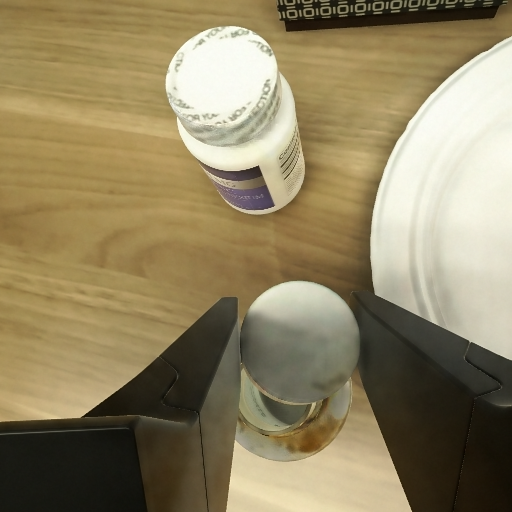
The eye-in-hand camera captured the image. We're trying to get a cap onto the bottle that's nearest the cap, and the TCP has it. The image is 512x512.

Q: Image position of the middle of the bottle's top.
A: (271, 391)
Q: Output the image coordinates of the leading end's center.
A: (296, 344)
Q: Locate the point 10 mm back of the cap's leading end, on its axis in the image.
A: (299, 340)
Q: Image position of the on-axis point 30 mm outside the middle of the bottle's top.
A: (250, 400)
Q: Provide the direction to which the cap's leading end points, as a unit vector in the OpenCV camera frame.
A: [0.00, 0.28, 0.96]
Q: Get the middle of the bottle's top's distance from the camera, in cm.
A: 12.6 cm
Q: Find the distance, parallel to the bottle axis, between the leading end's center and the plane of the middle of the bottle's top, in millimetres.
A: Hard to tell when looking along the axis: about 10 to 24 mm. A side view would settle it.
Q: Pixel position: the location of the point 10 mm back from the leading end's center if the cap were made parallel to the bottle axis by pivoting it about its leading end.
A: (292, 342)
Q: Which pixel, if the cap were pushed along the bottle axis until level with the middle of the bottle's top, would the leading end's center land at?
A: (300, 346)
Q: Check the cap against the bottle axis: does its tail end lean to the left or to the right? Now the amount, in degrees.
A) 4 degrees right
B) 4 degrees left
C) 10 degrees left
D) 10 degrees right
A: D
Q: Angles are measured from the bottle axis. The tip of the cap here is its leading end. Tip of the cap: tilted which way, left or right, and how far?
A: 10° to the left
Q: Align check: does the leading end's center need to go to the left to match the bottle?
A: yes
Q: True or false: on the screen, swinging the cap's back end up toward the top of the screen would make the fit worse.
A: True
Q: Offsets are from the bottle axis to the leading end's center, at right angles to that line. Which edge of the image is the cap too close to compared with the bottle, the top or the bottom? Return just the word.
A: top
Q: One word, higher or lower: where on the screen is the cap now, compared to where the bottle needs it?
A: higher
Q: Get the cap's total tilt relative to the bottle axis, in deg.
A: 10 degrees
